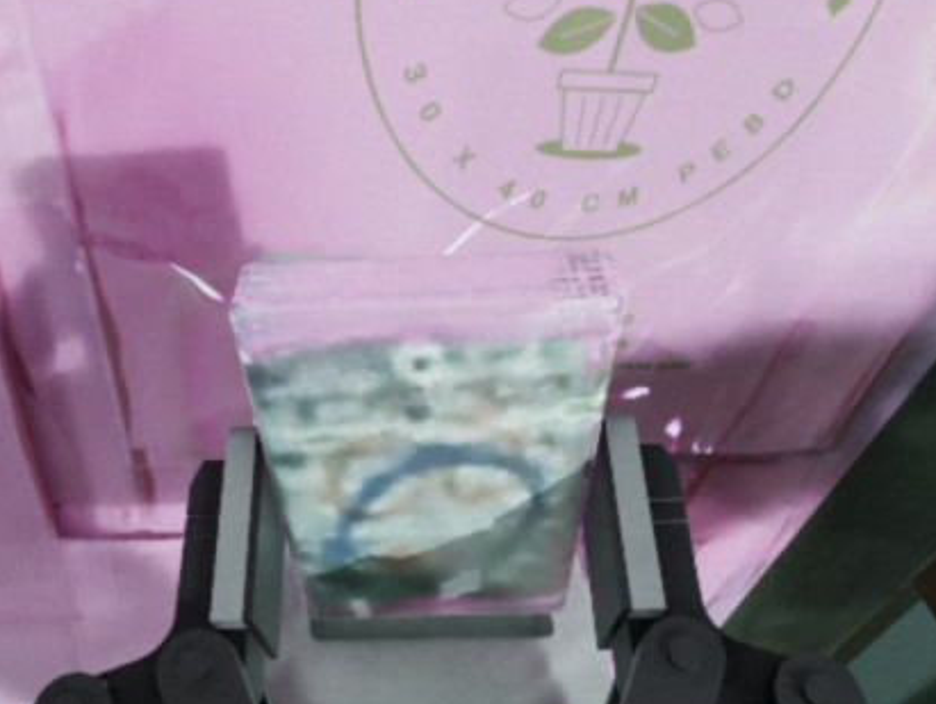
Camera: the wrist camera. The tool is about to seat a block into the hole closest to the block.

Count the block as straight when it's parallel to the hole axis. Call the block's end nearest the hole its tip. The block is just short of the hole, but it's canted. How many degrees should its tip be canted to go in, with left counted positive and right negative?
+10°
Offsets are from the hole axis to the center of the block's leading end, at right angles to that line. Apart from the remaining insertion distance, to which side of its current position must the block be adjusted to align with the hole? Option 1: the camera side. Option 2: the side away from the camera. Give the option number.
2
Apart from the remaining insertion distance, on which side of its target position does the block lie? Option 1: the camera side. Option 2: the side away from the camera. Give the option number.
1
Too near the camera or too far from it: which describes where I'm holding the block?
Too near the camera.
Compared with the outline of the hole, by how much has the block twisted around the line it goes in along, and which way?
Clockwise, 5°.
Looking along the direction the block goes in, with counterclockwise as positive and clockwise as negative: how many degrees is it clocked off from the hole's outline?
-5°
